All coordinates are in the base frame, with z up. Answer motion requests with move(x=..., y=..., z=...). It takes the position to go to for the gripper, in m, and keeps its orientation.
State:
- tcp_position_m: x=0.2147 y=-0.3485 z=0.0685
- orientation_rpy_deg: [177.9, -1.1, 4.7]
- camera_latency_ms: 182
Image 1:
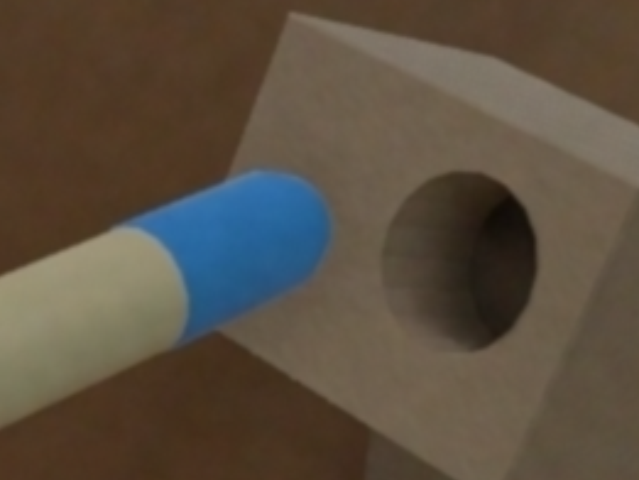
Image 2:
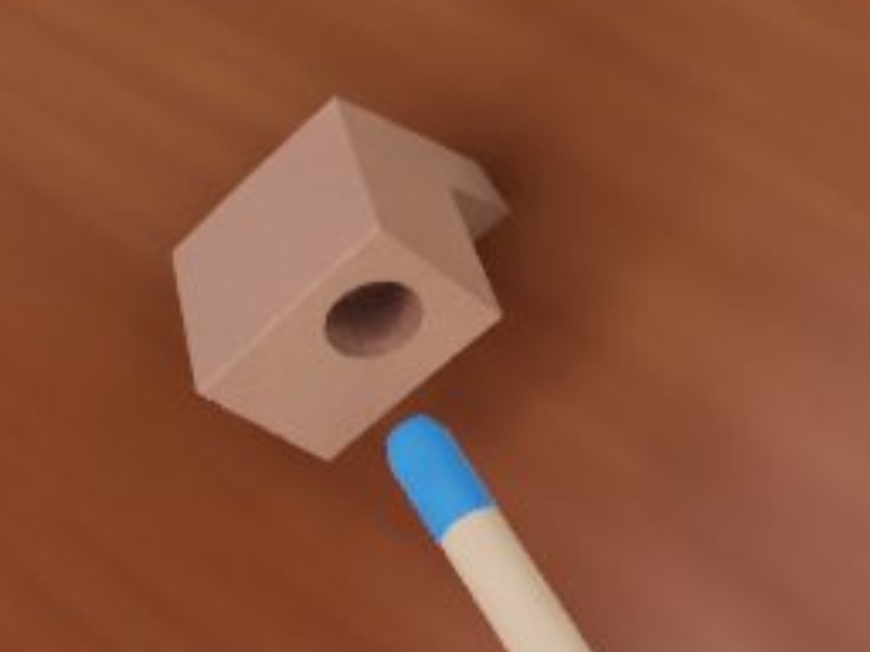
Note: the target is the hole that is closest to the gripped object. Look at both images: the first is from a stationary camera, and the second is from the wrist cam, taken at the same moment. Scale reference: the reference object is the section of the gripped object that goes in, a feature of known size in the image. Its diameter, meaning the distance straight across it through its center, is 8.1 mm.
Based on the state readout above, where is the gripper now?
x=0.2147 y=-0.3485 z=0.0685
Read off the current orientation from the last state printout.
[177.9, -1.1, 4.7]
